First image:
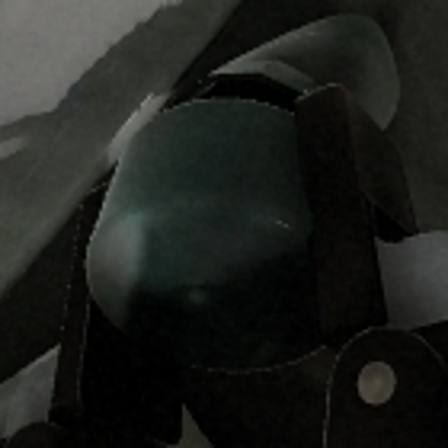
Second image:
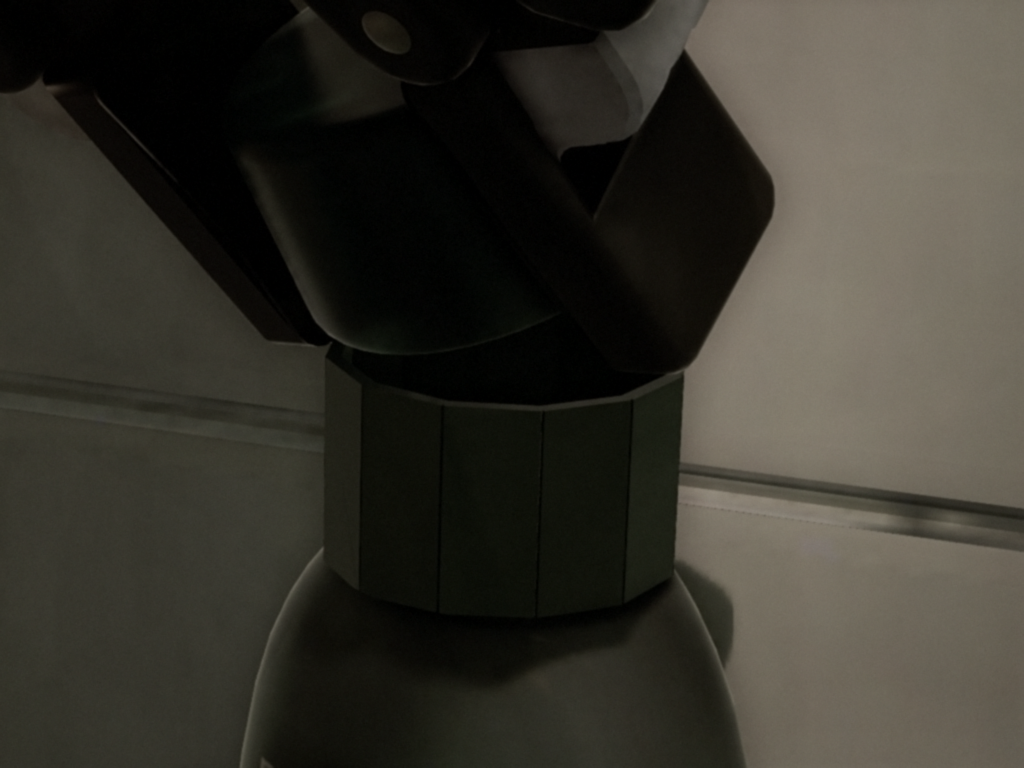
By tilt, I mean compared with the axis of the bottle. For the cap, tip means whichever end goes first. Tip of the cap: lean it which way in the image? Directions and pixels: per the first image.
Right
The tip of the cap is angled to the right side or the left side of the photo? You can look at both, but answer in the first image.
It is angled to the left side.
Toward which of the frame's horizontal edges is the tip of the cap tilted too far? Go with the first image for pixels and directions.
Toward the top edge
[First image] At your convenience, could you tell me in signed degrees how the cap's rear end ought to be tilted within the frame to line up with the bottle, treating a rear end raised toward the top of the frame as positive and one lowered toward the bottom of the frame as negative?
+27°
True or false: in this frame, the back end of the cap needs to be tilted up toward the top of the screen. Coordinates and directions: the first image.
True
